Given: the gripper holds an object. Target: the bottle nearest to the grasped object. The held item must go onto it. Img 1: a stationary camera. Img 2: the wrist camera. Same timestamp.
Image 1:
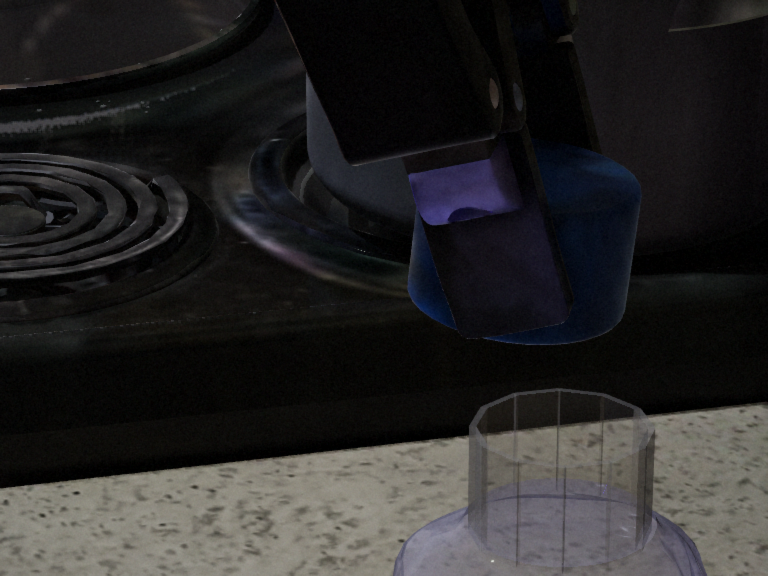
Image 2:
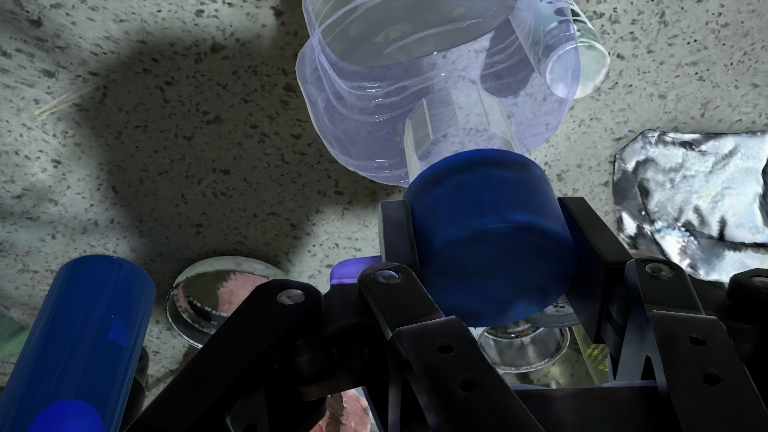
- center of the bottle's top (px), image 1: (561, 427)
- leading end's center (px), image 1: (514, 302)
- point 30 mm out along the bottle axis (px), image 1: (565, 285)
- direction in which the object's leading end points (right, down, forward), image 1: [-0.10, 0.92, 0.39]
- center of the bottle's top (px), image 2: (466, 171)
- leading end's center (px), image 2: (474, 204)
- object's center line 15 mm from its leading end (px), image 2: (484, 246)
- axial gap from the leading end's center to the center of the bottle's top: 26.7 mm
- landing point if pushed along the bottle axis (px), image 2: (460, 147)
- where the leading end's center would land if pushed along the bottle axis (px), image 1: (512, 428)
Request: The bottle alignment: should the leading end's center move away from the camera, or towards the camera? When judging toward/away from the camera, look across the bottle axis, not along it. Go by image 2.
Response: away
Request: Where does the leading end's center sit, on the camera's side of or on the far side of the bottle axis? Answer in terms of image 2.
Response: camera's side
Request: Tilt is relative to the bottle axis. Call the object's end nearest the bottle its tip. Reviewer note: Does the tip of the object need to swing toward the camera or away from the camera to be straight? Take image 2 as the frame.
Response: The tip needs to swing 6° away from the camera.
